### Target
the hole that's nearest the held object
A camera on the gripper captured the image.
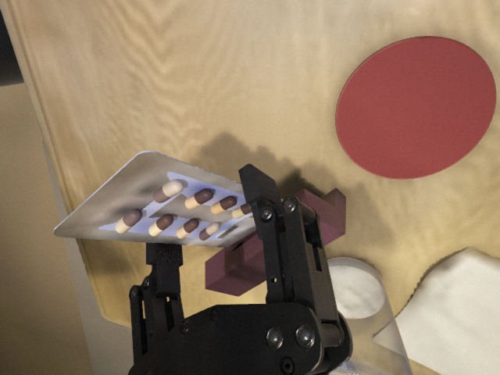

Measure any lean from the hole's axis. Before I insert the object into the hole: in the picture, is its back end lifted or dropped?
Dropped
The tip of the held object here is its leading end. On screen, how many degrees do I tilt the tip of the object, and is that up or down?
7°, down
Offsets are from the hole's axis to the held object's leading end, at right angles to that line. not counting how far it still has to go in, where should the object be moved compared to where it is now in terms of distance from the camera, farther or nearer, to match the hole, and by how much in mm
farther, 11.2 mm
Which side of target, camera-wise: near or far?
Near.
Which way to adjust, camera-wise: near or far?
Far.
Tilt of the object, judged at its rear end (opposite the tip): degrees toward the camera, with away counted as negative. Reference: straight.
20°
